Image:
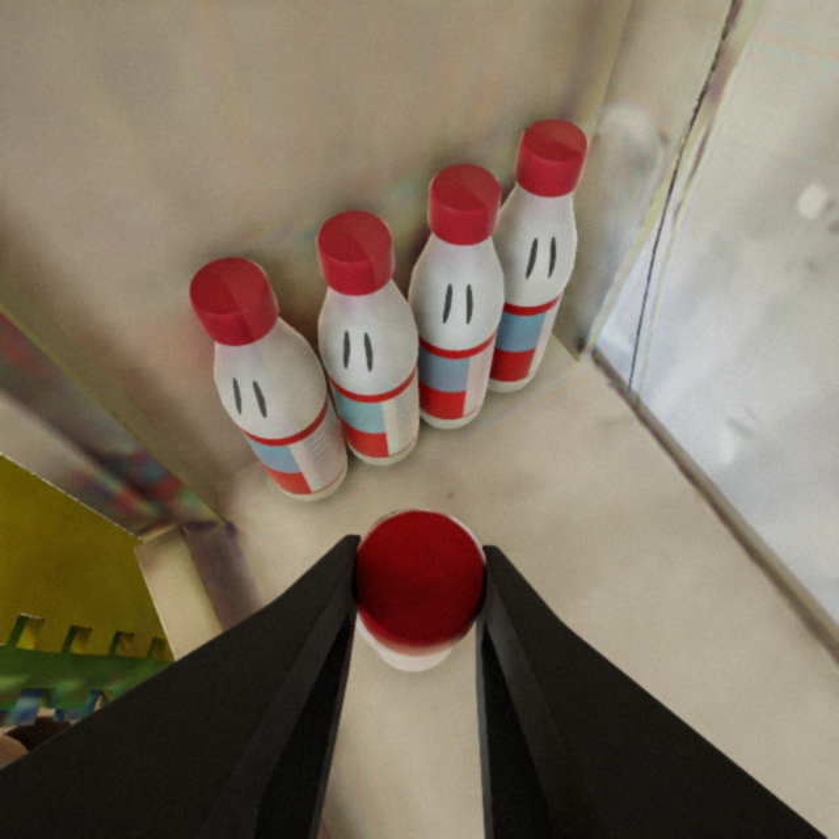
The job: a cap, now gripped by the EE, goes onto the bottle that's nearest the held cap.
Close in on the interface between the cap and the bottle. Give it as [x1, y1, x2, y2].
[270, 470, 590, 790]
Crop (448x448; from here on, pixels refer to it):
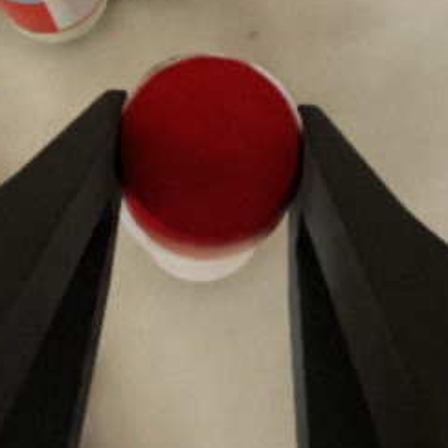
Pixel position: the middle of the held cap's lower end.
(208, 164)
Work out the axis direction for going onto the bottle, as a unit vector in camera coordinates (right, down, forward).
[0.00, 0.45, 0.89]
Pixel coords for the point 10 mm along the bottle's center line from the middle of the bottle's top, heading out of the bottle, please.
(189, 98)
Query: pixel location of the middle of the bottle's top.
(190, 113)
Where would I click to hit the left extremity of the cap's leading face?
(118, 164)
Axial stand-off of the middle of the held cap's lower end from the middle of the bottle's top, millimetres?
Hard to tell when looking along the axis: about 14 to 30 mm. A look from the side would help.
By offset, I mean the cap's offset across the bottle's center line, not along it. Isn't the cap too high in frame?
No
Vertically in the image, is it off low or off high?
Low
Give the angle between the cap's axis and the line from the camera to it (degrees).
10°
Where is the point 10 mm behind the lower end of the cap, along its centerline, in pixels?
(209, 150)
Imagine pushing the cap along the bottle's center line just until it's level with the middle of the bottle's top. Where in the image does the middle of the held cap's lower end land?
(208, 189)
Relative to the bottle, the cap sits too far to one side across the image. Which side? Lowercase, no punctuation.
right
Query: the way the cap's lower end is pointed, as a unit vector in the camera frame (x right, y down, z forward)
[-0.02, 0.45, 0.89]
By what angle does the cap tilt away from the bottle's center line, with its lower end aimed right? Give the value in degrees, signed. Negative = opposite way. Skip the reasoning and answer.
-1
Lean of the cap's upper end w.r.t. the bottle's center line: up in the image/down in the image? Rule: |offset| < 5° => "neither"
neither
